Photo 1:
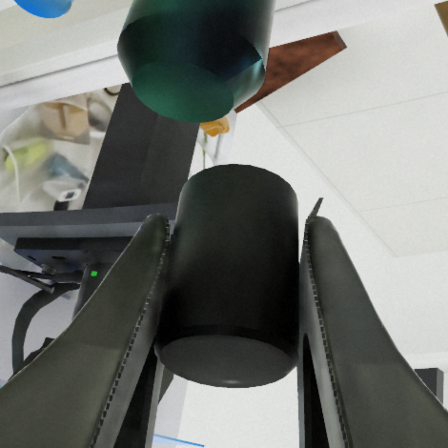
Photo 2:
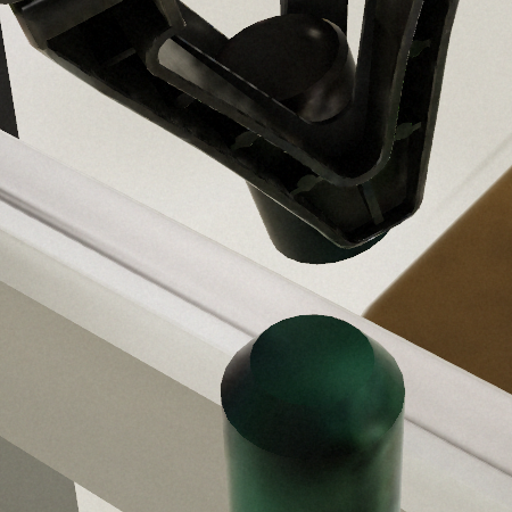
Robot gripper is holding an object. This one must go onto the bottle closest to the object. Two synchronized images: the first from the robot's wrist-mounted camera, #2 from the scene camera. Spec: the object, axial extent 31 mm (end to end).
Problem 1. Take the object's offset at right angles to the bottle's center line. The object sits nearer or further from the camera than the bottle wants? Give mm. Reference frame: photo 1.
Further, 7 mm.
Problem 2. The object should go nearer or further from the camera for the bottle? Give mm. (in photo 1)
Nearer, 7 mm.
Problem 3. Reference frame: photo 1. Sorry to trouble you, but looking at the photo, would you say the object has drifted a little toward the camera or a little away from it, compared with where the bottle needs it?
away
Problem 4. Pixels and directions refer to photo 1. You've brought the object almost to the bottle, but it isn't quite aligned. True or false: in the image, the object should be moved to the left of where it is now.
True
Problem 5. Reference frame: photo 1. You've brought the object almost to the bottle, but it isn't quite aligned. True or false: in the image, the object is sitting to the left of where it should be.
False
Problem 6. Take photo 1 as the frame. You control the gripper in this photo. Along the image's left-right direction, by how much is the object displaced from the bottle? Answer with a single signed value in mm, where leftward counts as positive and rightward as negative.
-14 mm
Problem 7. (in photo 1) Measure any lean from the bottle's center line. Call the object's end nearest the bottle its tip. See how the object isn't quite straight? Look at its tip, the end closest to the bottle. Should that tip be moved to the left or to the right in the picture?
Right
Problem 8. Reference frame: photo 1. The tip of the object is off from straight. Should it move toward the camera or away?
toward
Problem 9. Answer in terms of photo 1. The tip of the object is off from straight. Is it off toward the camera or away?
away
